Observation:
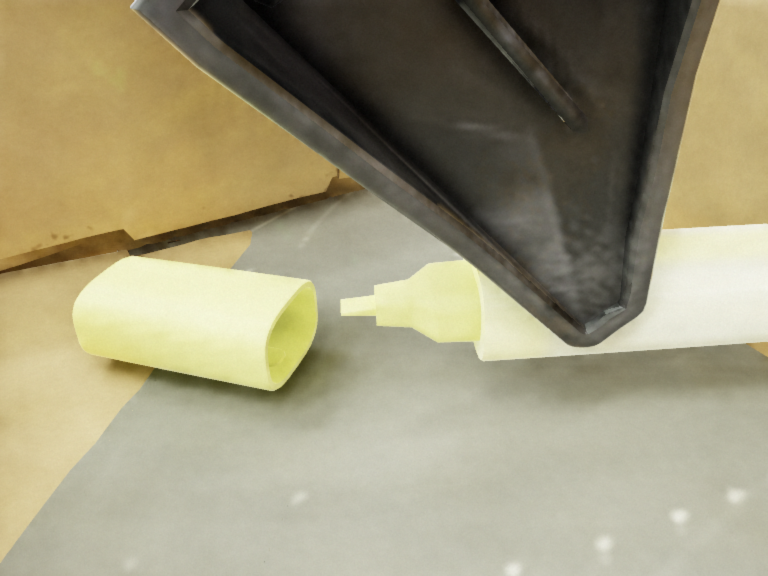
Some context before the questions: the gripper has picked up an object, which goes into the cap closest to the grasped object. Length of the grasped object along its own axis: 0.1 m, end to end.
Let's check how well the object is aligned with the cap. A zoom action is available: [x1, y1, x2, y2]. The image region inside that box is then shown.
[110, 90, 550, 530]
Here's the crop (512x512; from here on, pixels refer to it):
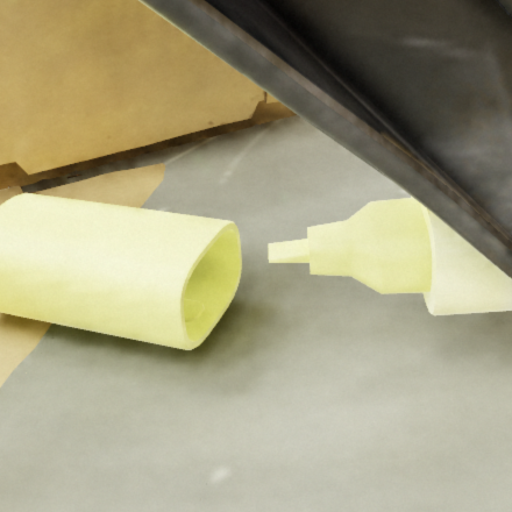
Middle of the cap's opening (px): (213, 283)
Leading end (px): (268, 253)
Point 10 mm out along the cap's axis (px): (270, 293)
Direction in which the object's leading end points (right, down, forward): [-1.00, 0.06, -0.03]
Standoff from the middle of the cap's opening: 11.7 mm
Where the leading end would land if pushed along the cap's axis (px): (197, 242)

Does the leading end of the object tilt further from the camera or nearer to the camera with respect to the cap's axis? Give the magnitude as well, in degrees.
17 degrees nearer

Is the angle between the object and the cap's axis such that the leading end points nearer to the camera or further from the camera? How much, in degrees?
17 degrees nearer

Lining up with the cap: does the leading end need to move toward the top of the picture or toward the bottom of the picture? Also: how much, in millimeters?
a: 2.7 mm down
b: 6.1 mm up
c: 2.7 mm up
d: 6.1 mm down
d

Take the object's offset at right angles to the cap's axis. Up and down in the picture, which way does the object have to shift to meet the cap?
Down

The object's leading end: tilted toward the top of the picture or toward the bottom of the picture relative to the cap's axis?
Down

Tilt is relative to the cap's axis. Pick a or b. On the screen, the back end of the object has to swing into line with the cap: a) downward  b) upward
a

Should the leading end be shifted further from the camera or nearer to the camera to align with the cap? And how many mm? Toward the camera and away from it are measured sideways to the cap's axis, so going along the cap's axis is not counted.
9.1 mm further
